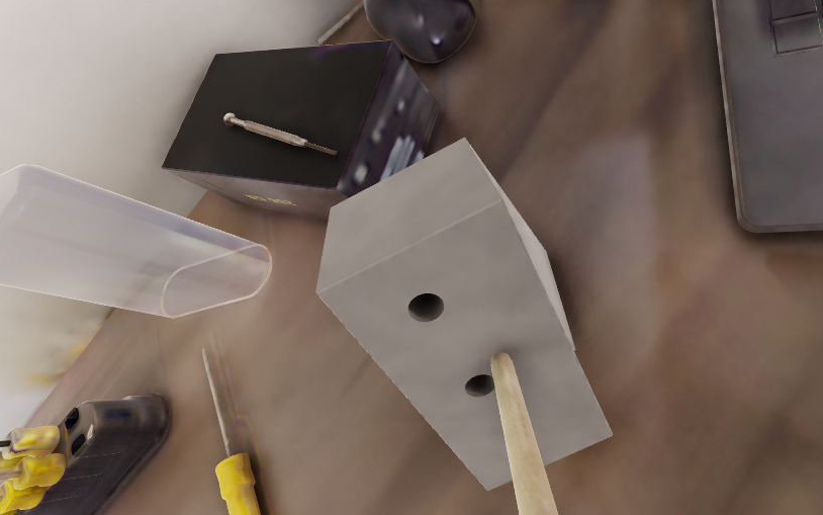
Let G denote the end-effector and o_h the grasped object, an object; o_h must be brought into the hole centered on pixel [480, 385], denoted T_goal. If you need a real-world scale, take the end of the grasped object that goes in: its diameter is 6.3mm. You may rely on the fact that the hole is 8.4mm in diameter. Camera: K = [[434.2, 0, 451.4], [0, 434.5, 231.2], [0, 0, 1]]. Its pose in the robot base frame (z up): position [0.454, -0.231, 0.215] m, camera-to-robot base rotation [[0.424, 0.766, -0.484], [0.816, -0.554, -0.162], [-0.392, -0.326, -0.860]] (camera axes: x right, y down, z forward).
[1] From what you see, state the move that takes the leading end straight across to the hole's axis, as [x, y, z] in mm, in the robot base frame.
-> [3.1, -9.7, -5.2]
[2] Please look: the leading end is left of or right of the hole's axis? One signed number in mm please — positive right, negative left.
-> 7.1
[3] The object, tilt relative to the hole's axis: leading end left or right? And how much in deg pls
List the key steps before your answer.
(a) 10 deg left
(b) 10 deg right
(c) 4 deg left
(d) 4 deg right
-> Leading end at [499, 356]
30 mm back along its center line: [527, 471]
If it were straight, that would be at [539, 469]
The difference has a component of 11.3 px left
At about 5.09 px/mm, that's 11.3 / 5.09 = 2.2 mm
Its tail end leans asin(2.2 / 30) = 4° that way, so its leading end points right
Answer: d
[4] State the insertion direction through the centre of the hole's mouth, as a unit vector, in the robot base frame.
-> [-0.86, 0.00, -0.51]
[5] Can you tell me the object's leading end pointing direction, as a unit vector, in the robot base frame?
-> [-0.84, 0.07, -0.54]
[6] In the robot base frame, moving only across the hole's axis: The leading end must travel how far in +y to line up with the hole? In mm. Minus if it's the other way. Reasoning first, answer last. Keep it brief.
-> Move right ≈ -7.1 mm, along [0.17, 0.94, -0.29]
Move away from the camera ≈ 8.9 mm, along [0.49, -0.34, -0.81]
y: -7.1 × 0.94 + 8.9 × -0.34 = -9.7 mm
Answer: -9.7
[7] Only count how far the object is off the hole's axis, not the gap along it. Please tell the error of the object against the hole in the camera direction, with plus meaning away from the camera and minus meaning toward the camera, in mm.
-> -8.9 mm
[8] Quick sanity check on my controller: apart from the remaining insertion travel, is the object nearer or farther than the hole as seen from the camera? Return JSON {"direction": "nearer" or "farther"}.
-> {"direction": "nearer"}
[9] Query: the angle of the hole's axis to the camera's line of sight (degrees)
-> 51 deg
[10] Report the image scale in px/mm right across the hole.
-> 3.7
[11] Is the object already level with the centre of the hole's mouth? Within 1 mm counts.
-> Yes
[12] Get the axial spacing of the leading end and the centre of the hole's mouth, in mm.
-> 0.5 mm
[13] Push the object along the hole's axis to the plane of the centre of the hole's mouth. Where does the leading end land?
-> [499, 355]
